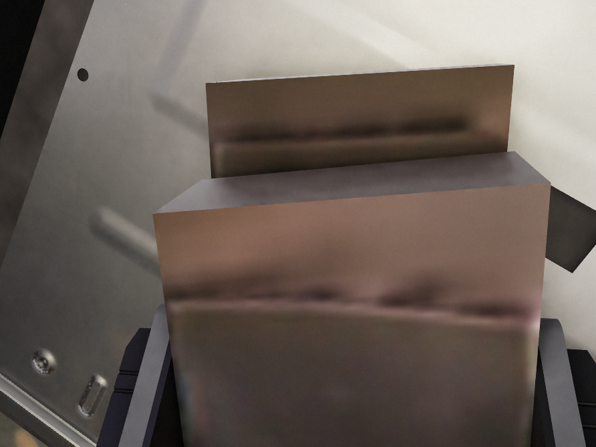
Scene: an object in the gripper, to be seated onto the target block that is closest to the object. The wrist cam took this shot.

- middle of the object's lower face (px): (351, 324)
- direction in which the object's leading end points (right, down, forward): [0.20, -0.25, 0.95]
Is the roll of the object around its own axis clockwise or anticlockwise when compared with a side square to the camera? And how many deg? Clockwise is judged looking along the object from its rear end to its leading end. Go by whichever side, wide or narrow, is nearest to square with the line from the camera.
9° anticlockwise
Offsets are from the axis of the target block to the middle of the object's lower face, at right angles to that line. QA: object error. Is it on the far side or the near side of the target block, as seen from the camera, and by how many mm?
Far side, 6 mm
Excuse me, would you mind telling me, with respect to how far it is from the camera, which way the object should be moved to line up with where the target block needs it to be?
Nearer the camera
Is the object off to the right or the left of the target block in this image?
The right
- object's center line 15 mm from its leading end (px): (346, 356)
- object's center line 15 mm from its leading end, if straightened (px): (341, 354)
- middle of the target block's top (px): (347, 289)
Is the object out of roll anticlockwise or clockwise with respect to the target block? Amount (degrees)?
1° anticlockwise
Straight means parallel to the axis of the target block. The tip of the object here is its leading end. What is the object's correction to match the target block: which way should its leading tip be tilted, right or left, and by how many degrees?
Right, 5 degrees
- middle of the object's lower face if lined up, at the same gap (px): (343, 299)
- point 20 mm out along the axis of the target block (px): (333, 323)
